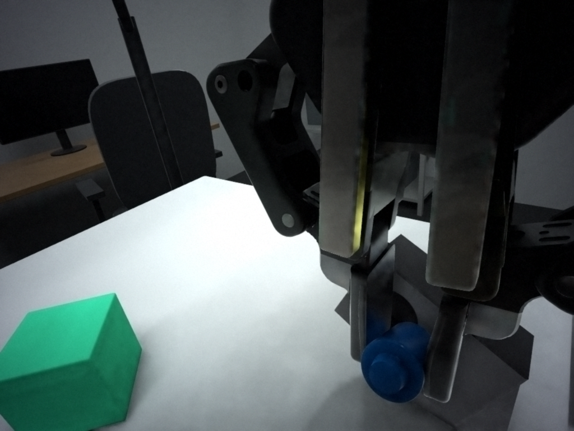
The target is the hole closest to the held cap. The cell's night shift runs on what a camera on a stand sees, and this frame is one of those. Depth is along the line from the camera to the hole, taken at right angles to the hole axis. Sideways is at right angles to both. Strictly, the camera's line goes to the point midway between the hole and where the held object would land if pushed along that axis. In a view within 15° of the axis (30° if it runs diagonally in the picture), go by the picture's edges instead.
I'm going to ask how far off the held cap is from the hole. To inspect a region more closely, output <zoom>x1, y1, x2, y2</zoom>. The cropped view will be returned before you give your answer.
<zoom>320, 221, 530, 431</zoom>
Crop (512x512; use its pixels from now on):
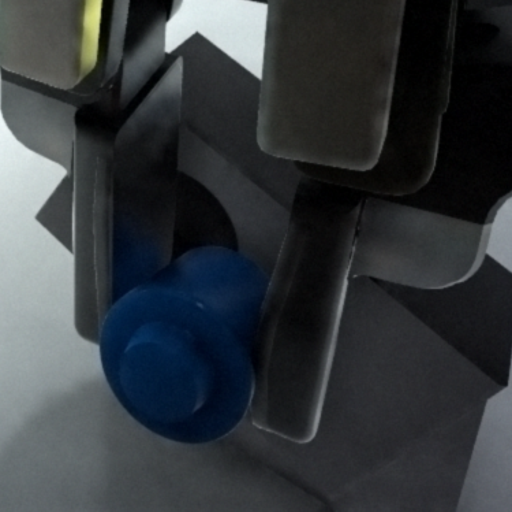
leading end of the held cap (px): [221, 301]
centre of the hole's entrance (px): [164, 231]
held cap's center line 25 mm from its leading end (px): [166, 370]
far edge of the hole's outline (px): [133, 277]
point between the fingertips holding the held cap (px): [201, 337]
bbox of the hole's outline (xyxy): [98, 163, 237, 298]
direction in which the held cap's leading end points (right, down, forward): [0.57, -0.02, 0.82]
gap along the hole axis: 8 mm
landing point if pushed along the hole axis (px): [239, 274]
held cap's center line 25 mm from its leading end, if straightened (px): [154, 408]
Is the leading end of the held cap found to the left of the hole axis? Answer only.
no
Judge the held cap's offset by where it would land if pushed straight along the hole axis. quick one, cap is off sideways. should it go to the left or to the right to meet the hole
to the left
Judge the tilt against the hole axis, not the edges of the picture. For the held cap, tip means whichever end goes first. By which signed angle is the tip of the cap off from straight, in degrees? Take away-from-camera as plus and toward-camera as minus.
+13.1°
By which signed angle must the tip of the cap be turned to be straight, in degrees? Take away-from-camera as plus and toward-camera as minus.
-13.1°
